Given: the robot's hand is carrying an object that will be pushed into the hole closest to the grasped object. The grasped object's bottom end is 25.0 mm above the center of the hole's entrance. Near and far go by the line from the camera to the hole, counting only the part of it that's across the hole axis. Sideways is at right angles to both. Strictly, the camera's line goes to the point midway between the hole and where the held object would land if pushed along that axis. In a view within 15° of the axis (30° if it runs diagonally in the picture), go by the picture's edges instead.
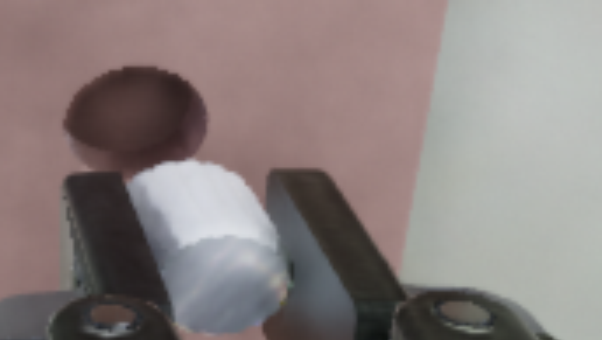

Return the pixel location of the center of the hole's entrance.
[136, 124]
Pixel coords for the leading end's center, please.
[182, 218]
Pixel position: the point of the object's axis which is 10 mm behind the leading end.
[205, 258]
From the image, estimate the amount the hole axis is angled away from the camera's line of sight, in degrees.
26.7
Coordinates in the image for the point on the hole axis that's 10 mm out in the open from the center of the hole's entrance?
[152, 154]
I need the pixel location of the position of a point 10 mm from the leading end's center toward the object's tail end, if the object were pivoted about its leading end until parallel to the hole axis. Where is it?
[203, 258]
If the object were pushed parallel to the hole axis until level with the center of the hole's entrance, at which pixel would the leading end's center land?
[139, 136]
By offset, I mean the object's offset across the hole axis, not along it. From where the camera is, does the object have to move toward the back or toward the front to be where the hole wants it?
front
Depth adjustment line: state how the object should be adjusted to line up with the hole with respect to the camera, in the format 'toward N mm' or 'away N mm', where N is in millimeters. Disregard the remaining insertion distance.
toward 1.9 mm
